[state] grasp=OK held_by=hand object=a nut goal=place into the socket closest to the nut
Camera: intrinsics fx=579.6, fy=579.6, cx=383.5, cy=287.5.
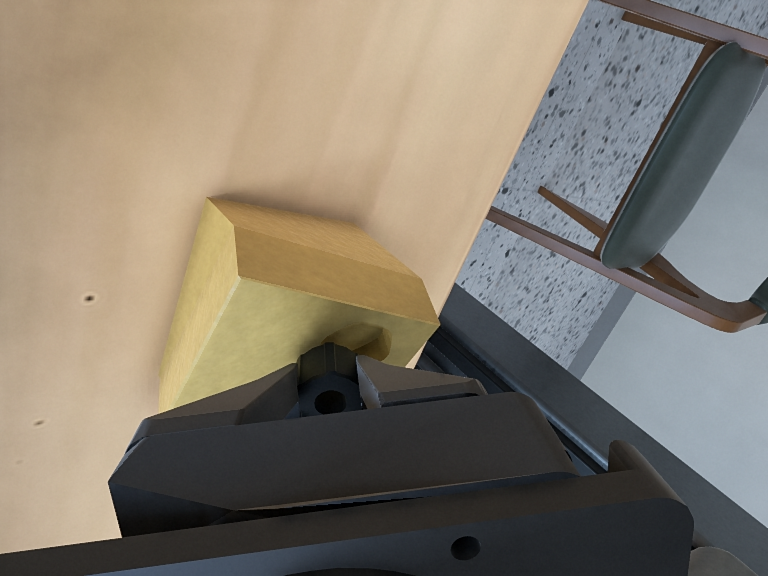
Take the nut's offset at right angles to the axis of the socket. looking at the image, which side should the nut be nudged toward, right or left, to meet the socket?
right
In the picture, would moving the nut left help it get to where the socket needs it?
No
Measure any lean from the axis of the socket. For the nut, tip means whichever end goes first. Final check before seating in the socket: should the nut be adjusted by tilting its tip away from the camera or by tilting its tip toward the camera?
It should be adjusted by tilting its tip 16° toward the camera.
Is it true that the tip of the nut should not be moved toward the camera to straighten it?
No
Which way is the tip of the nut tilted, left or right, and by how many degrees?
Right, 5 degrees
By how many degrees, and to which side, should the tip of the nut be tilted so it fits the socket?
5° to the left
